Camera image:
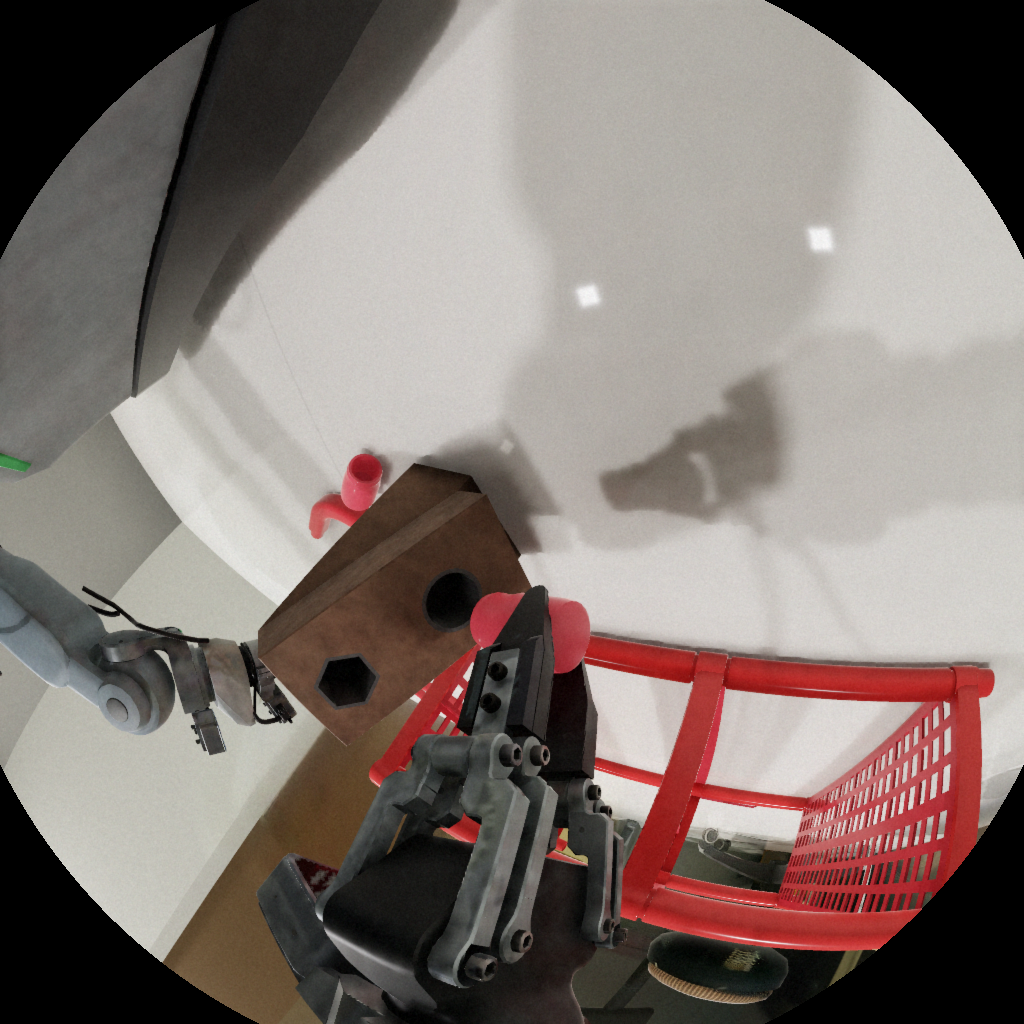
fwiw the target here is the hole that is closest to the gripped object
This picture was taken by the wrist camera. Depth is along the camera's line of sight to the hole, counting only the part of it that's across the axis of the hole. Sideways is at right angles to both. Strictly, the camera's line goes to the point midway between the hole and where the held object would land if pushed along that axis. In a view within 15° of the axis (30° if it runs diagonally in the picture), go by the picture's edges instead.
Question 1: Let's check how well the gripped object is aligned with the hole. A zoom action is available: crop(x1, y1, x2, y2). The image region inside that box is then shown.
crop(350, 440, 610, 700)
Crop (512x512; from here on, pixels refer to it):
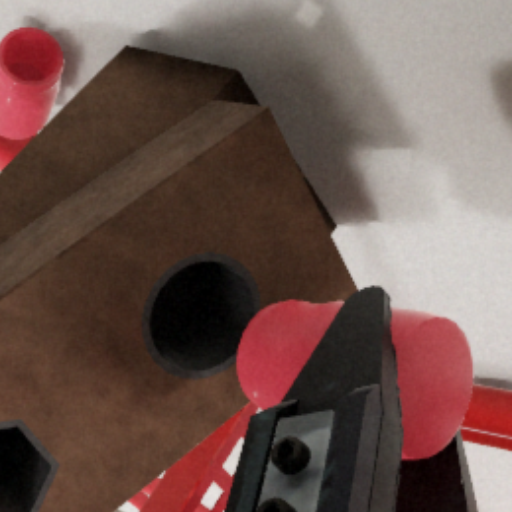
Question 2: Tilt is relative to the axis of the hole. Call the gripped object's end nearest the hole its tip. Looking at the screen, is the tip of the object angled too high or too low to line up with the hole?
Too low
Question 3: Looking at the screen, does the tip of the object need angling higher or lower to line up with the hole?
Higher
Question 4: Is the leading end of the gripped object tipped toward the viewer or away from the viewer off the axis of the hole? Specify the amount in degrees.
Toward, 3°
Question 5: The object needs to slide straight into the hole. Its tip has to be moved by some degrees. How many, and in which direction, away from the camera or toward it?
3 degrees, away from the camera.
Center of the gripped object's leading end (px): [279, 356]
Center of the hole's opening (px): [203, 317]
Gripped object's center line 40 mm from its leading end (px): [430, 388]
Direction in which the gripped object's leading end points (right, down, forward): [-0.70, 0.05, 0.71]
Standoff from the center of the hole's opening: 34.2 mm
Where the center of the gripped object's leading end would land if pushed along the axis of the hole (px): [207, 310]
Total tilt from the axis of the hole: 13°
